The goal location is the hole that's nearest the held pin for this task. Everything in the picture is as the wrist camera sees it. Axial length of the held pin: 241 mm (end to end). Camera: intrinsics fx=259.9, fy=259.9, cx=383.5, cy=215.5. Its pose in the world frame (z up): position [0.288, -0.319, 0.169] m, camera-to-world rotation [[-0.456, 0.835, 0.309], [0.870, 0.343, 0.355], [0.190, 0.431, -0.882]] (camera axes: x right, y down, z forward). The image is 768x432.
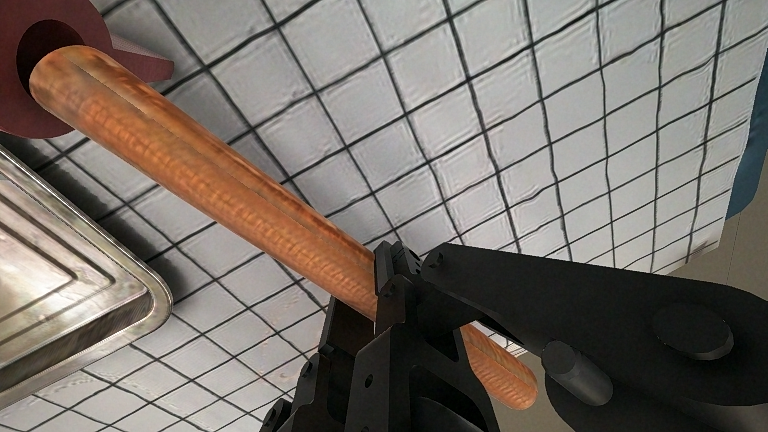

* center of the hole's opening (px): (58, 67)
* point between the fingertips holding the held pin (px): (373, 285)
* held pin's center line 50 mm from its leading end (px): (219, 180)
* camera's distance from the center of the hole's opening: 14.2 cm
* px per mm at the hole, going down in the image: 3.1
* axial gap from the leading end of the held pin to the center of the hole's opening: 6.0 mm
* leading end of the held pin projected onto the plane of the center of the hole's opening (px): (45, 67)

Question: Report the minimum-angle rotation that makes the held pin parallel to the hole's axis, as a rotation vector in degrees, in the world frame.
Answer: [-8, 0, 15]

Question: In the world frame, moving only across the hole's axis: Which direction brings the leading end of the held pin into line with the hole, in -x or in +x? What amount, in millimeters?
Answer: -x, 0.2 mm

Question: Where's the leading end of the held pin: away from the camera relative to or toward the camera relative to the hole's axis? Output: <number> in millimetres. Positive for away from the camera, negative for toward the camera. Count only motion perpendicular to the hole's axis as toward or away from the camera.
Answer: -3.8

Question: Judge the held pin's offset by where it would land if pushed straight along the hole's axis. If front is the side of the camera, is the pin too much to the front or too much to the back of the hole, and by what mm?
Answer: Too much to the front, 3.8 mm.

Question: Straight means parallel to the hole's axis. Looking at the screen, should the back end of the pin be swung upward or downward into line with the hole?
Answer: upward

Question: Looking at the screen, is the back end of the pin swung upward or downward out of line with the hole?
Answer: downward

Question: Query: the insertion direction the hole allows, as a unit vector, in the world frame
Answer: [0.00, -1.00, 0.00]
